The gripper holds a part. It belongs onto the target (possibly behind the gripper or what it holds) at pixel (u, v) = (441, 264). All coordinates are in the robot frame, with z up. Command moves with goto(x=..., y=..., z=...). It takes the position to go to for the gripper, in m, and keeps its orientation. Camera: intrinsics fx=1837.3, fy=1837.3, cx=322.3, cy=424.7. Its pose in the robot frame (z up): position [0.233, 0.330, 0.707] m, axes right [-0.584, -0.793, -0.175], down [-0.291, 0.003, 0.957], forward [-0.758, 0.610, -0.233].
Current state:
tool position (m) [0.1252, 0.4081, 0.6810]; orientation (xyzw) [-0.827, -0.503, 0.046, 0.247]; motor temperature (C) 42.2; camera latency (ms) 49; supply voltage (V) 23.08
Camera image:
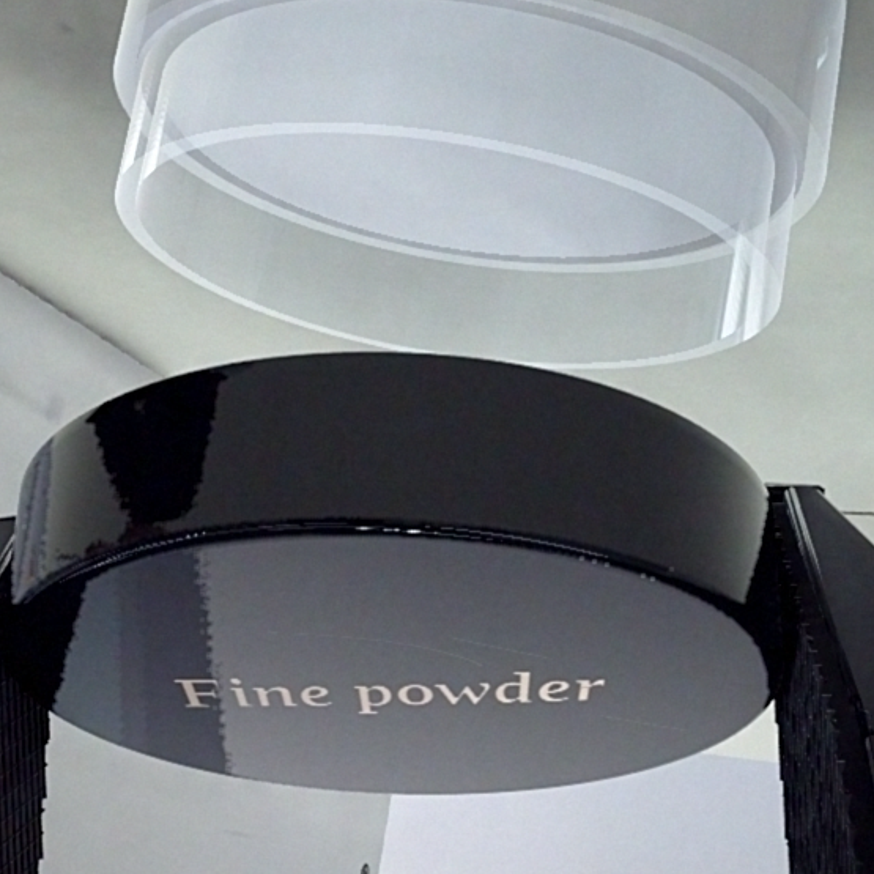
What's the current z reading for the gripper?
0.6810 m
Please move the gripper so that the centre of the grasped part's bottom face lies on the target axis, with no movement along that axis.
goto(x=0.1259, y=0.4073, z=0.6810)
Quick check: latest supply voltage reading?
23.08 V
